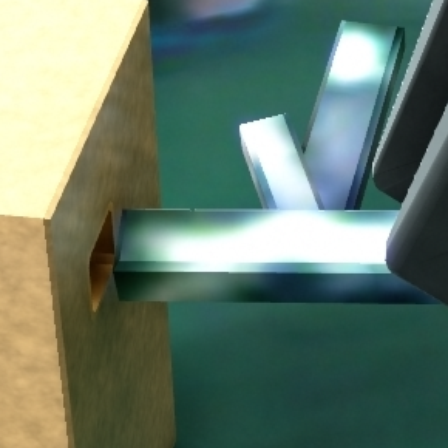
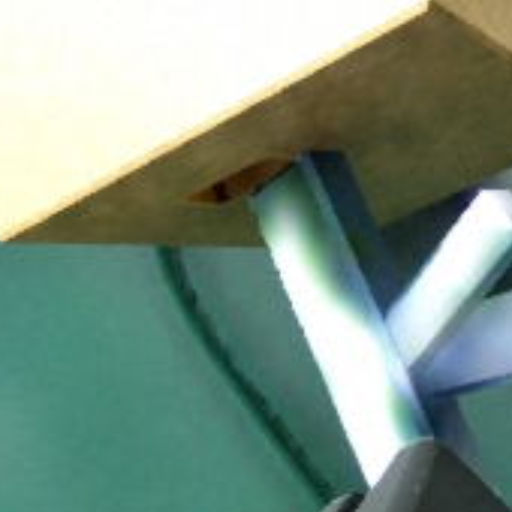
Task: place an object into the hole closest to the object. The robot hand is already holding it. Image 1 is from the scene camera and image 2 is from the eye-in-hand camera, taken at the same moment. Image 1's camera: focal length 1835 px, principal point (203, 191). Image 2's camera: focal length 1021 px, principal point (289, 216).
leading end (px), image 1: (118, 254)
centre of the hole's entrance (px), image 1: (102, 260)
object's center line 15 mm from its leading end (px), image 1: (249, 261)
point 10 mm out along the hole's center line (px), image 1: (190, 268)
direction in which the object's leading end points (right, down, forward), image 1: [-0.98, -0.04, 0.17]
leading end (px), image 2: (293, 171)
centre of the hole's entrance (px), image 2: (243, 181)
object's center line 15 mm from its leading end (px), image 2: (348, 312)
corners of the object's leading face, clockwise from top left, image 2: (239, 192), (302, 149), (347, 150), (286, 190)
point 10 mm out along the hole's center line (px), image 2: (276, 276)
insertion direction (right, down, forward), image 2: [-0.33, -0.92, 0.21]
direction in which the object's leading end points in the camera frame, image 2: [-0.34, -0.91, 0.25]
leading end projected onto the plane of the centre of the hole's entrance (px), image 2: (291, 165)
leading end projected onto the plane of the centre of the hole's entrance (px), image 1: (113, 254)

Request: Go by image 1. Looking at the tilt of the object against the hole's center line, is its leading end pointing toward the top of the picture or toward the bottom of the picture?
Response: down

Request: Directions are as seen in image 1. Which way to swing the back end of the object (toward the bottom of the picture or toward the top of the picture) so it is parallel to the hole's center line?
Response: down

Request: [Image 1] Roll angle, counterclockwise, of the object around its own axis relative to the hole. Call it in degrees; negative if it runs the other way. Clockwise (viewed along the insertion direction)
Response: +14

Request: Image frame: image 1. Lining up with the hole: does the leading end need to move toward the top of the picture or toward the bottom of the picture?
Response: down

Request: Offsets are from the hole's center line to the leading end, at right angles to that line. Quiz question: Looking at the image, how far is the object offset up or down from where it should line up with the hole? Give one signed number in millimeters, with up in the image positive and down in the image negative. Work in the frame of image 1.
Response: +0.9 mm

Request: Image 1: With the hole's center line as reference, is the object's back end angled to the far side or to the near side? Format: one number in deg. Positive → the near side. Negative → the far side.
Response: 0

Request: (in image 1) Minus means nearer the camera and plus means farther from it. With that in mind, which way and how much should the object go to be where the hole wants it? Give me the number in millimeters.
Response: -5.0 mm

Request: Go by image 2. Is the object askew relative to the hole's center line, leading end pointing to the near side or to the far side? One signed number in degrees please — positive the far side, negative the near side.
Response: +2

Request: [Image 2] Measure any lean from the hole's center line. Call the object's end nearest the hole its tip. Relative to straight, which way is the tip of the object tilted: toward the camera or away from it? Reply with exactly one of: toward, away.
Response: away
